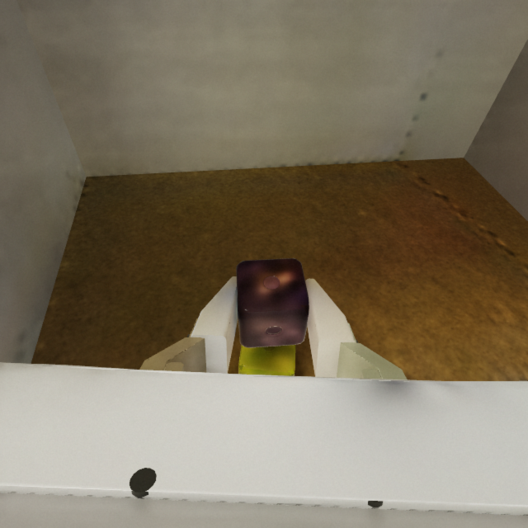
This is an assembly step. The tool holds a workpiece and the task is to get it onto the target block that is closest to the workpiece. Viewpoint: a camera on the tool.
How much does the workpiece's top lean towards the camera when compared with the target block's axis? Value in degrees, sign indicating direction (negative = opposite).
0

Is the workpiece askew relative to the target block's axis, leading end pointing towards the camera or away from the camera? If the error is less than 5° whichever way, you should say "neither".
neither

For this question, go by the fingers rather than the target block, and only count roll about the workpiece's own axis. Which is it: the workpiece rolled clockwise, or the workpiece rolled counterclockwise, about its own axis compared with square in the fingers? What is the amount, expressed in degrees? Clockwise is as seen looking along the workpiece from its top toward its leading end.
7° counterclockwise

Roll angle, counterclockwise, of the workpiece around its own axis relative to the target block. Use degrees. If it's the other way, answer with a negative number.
10

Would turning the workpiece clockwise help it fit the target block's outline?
Yes.

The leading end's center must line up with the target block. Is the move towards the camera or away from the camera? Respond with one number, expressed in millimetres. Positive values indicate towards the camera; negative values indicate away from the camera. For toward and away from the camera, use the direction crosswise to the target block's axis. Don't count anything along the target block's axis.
0.2
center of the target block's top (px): (268, 344)
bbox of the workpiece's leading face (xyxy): [239, 295, 303, 349]
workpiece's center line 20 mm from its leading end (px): (270, 300)
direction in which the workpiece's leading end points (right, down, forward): [-0.01, 0.67, 0.74]
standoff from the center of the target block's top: 28.0 mm
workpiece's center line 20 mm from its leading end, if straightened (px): (271, 300)
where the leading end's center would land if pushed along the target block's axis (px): (267, 344)
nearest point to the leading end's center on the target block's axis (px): (270, 321)
